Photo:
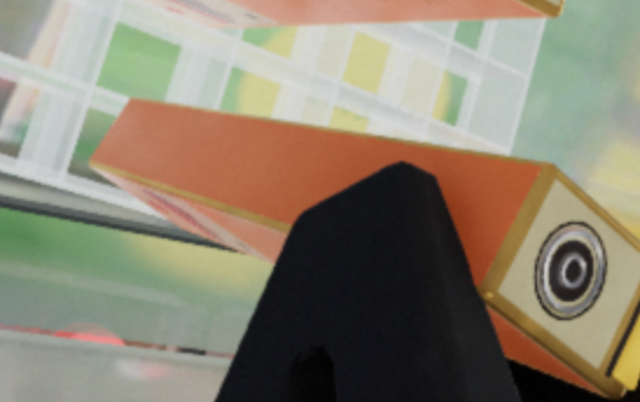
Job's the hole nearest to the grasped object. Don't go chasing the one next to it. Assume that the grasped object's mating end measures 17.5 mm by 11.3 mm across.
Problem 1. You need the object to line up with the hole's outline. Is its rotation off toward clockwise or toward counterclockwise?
It's off toward clockwise.
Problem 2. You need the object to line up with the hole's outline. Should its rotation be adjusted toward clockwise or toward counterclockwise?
It should be adjusted toward counterclockwise.
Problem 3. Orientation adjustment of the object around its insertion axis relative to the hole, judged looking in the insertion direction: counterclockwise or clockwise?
counterclockwise
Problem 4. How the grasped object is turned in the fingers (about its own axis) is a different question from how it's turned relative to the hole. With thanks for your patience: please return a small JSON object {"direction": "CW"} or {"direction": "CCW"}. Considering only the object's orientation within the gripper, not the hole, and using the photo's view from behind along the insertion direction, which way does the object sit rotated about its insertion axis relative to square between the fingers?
{"direction": "CW"}
